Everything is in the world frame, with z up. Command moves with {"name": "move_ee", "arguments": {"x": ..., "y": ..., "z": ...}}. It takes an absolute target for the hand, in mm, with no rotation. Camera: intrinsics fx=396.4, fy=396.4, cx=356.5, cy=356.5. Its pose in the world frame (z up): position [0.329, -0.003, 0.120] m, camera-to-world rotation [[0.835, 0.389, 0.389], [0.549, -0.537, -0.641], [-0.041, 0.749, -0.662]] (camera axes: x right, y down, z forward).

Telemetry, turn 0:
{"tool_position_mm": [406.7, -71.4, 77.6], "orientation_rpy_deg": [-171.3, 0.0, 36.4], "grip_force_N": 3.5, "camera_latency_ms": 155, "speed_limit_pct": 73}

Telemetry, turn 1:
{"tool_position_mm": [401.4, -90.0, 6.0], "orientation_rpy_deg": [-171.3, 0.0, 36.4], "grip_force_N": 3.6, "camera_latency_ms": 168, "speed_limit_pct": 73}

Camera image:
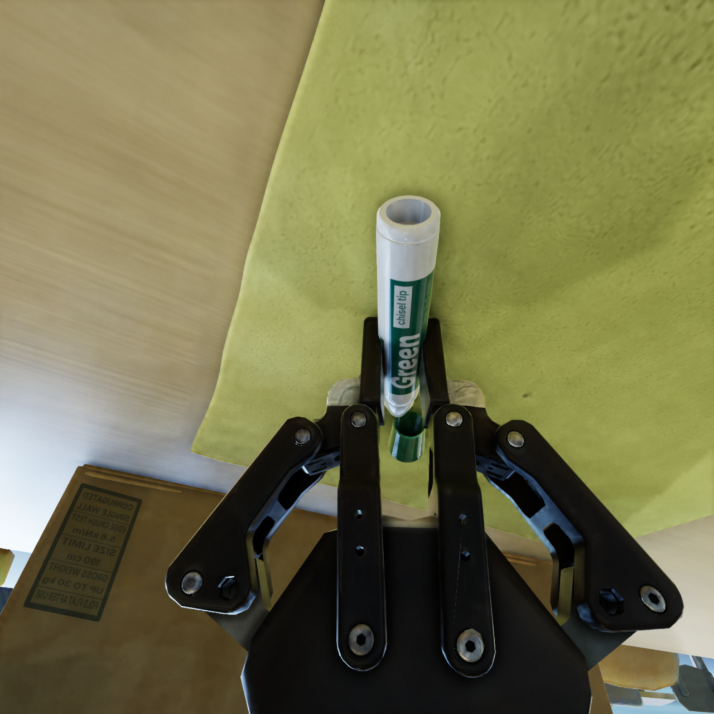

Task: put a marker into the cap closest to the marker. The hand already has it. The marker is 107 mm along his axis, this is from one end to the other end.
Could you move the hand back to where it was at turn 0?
{"name": "move_ee", "arguments": {"x": 406.7, "y": -71.4, "z": 77.6}}

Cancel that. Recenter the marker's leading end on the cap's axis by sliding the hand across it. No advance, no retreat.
{"name": "move_ee", "arguments": {"x": 406.4, "y": -86.5, "z": 8.3}}
